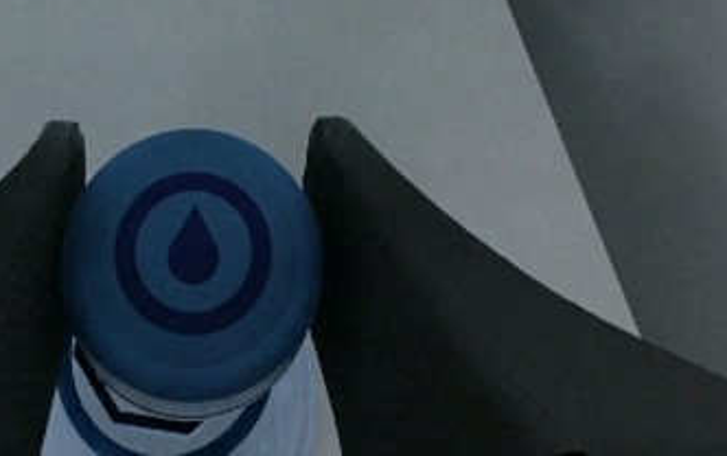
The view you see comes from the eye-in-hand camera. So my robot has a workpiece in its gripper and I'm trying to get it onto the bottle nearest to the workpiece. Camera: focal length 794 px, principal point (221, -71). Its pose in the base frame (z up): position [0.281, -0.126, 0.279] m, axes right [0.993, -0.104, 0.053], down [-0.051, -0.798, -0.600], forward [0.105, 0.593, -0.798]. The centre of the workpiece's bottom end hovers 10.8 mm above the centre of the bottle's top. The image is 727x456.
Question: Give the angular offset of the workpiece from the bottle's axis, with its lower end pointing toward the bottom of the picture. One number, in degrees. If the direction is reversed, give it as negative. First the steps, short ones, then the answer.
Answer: Lower end at (191, 279)
10 mm back along its center line: (192, 256)
If it were straight, that would be at (192, 257)
The difference has a component of 1.0 px toward the top of the picture
At about 8.84 px/mm, that's 1.0 / 8.84 = 0.1 mm
Its back end leans asin(0.1 / 10) = 1° that way, so its lower end points toward the bottom of the picture
Final answer: 1
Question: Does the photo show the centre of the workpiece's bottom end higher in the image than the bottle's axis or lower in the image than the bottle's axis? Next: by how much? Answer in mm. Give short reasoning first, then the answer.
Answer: Lower end at (191, 279), bottle at (166, 326)
Gap along the axis ≈ 10.8 mm
Pushed straight on, it lands at (189, 298)
Its miss has a component of 28.8 px toward the top of the picture
Scale that way ≈ 7.91 px/mm
Offset = 28.8 / 7.91 = 3.6 mm
Final answer: Higher, 3.6 mm
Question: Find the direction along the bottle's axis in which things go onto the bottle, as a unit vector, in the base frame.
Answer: [0.00, 0.00, -1.00]
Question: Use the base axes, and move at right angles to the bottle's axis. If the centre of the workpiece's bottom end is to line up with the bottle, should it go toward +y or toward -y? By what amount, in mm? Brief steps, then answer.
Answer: Move to the right ≈ -3.1 mm, along [0.99, -0.10, 0.00]
Move toward the bottom of the picture ≈ 3.6 mm, along [-0.10, -0.99, 0.00]
y: -3.1 × -0.1 + 3.6 × -0.99 = -3.3 mm
Final answer: -y, 3.3 mm
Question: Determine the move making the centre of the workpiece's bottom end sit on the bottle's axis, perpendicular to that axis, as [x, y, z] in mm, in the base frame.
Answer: [-3.4, -3.3, 0.0]
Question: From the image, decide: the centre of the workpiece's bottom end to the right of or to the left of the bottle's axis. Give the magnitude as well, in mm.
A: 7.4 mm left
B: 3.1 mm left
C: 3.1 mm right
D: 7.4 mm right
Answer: C
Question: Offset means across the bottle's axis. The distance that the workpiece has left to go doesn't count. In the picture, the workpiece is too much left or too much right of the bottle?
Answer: Too much right
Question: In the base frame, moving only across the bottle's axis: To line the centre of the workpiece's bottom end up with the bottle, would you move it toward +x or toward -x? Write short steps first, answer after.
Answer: Move to the right ≈ -3.1 mm, along [0.99, -0.10, 0.00]
Move toward the bottom of the picture ≈ 3.6 mm, along [-0.10, -0.99, 0.00]
x: -3.1 × 0.99 + 3.6 × -0.1 = -3.4 mm
Final answer: -x
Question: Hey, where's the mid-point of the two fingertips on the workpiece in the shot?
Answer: (191, 194)
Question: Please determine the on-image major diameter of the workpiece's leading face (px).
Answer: 261 px
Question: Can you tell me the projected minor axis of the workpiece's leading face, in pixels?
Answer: 244 px
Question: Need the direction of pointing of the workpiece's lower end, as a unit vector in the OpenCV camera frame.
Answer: [-0.05, 0.61, 0.79]
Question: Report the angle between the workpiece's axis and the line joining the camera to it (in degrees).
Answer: 14°
